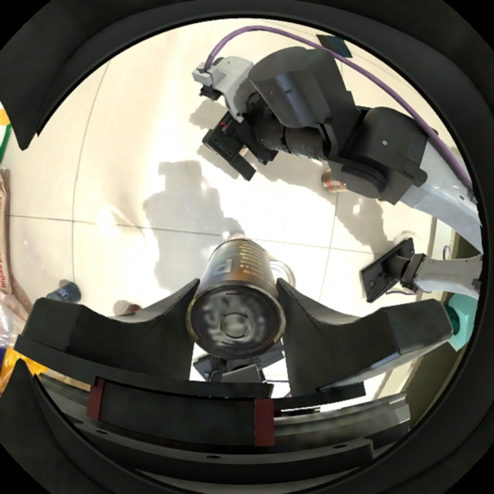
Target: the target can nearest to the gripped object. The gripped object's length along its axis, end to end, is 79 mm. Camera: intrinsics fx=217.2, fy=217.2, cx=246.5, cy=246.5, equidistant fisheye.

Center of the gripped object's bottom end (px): [239, 268]
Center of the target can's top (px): [269, 287]
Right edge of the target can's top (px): [296, 285]
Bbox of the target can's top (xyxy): [241, 259, 296, 313]
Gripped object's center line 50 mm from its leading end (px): [237, 299]
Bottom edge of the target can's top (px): [268, 313]
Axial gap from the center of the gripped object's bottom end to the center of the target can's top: 8.3 mm
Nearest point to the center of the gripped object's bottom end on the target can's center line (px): [272, 290]
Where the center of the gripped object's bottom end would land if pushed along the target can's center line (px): [238, 266]
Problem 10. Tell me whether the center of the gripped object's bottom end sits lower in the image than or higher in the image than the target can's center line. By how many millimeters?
Higher, 22.1 mm
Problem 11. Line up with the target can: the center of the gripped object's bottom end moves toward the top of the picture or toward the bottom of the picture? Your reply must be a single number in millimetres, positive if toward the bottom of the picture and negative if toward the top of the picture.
22.1
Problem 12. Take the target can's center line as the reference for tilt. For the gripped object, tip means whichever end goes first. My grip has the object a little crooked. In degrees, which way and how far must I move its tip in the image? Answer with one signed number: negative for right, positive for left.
9°
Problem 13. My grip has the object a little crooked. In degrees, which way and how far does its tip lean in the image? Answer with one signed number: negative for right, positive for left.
-9°
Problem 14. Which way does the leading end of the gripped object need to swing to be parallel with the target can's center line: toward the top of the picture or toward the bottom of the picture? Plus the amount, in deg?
Down, 8°
